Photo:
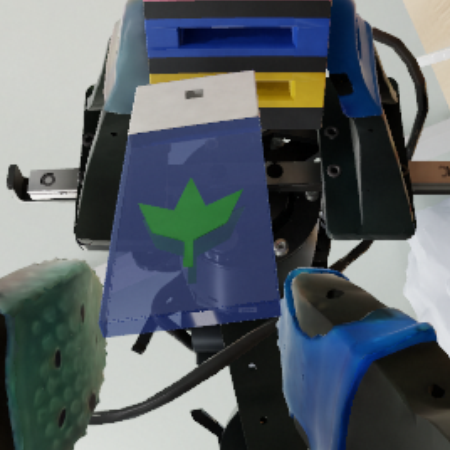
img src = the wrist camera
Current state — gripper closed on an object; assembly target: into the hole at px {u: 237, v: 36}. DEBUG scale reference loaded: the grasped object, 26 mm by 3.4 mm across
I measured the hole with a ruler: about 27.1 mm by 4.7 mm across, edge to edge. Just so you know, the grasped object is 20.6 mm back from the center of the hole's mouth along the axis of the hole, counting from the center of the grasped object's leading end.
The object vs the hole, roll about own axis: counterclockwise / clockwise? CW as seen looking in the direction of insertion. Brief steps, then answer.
Across its leading end, its midline runs from (138, 92) to (255, 76)
Matched to the hole, that would run from (137, 86) to (255, 83)
So it's rolled about 7° counterclockwise
Answer: Counterclockwise

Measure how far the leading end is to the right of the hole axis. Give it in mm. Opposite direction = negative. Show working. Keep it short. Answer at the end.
Leading end at (196, 84), hole at (237, 36)
Gap along the axis ≈ 20.6 mm
Pushed straight in, it lands at (200, 35)
Its miss has a component of 37.4 px left
Scale that way ≈ 4.18 px/mm
Offset = 37.4 / 4.18 = 8.9 mm
Answer: -8.9

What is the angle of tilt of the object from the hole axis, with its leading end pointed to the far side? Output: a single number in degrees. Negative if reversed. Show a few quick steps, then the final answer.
Leading end at (196, 84)
50 mm back along its center line: (191, 214)
If it were straight, that would be at (183, 253)
The difference has a component of 36.2 px to the near side
At about 4.06 px/mm, that's 36.2 / 4.06 = 8.9 mm
Its rear end leans asin(8.9 / 50) = 10° that way, so its leading end points to the far side
Answer: +10

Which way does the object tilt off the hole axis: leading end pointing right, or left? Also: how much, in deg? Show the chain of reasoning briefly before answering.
Leading end at (196, 84)
50 mm back along its center line: (191, 214)
If it were straight, that would be at (183, 253)
The difference has a component of 7.4 px right
At about 5.89 px/mm, that's 7.4 / 5.89 = 1.3 mm
Its rear end leans asin(1.3 / 50) = 1° that way, so its leading end points left
Answer: 1° left

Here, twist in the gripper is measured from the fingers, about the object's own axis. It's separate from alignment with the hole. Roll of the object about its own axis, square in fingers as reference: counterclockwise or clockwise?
Counterclockwise

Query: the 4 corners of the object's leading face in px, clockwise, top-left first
(136, 86), (254, 69), (256, 83), (139, 99)

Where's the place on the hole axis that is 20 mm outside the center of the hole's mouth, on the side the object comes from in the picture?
(237, 84)

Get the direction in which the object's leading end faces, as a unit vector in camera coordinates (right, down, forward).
[-0.08, -0.64, 0.77]

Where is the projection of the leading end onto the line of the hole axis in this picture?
(236, 86)
